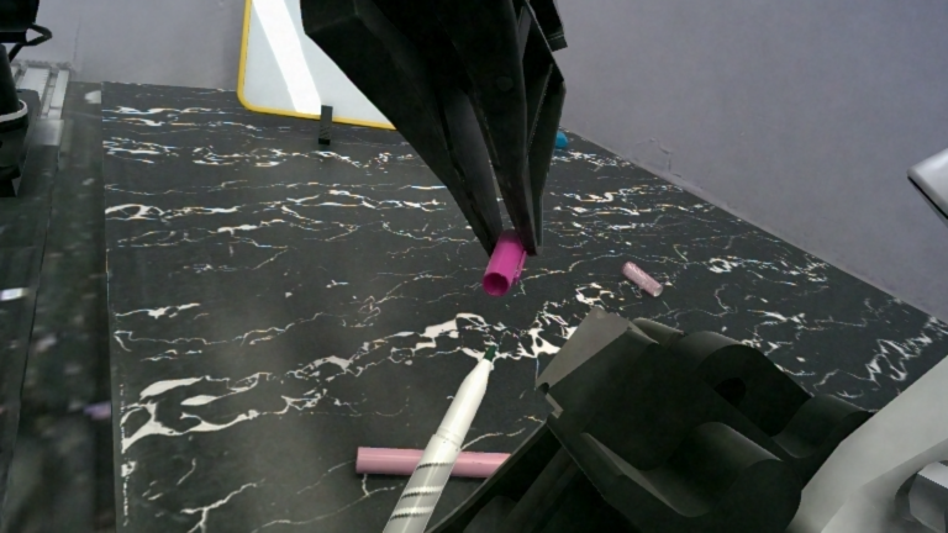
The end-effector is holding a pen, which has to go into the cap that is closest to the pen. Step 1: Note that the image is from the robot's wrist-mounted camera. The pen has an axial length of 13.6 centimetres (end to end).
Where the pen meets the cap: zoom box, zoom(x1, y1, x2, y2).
zoom(360, 240, 590, 470)
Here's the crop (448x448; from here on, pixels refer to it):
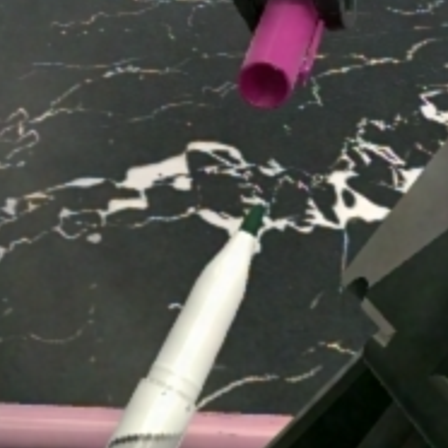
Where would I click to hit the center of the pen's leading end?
(261, 203)
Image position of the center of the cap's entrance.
(264, 85)
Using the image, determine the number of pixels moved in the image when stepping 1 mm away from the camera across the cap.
4.4
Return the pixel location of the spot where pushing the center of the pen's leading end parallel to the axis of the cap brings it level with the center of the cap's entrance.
(284, 129)
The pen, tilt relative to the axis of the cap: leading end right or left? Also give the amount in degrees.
Right, 7.2°
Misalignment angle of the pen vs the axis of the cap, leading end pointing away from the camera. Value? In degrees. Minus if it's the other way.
-28.5
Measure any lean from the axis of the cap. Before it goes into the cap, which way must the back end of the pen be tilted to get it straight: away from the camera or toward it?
The back end must be tilted 28.5° toward the camera.
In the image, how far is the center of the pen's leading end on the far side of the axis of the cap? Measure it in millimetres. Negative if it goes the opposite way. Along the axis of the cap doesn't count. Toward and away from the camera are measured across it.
8.1
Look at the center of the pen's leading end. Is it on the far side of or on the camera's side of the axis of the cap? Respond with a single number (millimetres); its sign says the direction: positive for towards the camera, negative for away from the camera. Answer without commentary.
-8.1
